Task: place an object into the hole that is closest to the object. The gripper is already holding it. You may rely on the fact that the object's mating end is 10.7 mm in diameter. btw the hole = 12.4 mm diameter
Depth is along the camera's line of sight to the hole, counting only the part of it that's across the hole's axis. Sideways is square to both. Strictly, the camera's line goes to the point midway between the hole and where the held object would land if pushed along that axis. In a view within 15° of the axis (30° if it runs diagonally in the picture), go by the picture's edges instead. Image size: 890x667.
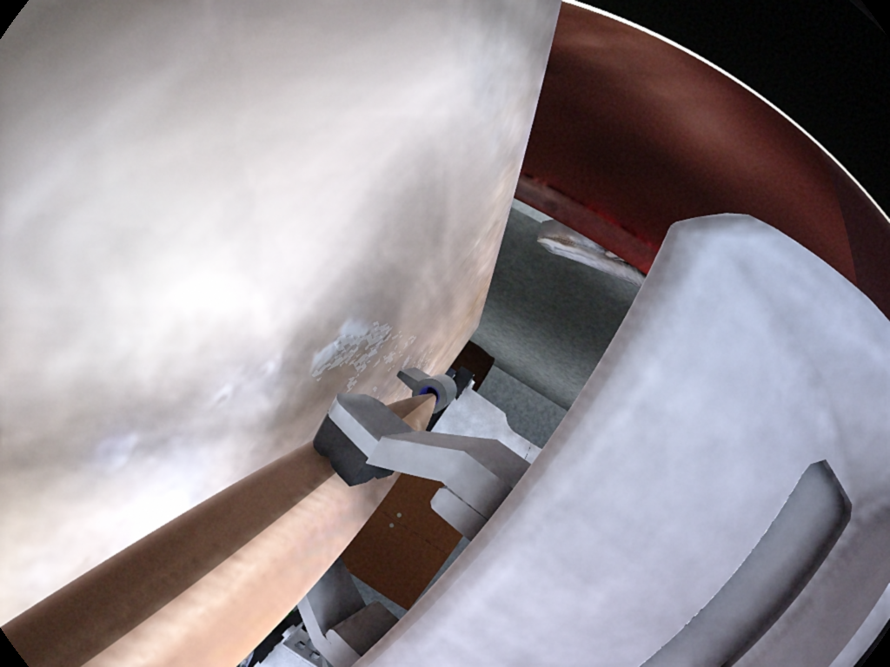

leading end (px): (431, 398)
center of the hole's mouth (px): (428, 396)
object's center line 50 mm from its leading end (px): (412, 414)
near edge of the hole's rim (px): (436, 392)
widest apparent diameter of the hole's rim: 19 px
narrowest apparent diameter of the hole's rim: 18 px
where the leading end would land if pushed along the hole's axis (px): (432, 397)
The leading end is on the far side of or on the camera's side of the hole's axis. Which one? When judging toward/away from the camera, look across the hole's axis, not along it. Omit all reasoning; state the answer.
camera's side
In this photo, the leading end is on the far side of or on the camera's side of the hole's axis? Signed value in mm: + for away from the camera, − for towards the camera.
-2.0
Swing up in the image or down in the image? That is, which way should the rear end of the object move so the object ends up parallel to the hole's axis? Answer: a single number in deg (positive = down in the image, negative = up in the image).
-3
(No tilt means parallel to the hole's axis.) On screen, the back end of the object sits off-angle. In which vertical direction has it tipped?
Down
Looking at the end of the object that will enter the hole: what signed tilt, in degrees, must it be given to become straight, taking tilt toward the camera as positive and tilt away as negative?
2°
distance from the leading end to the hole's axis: 2.8 mm
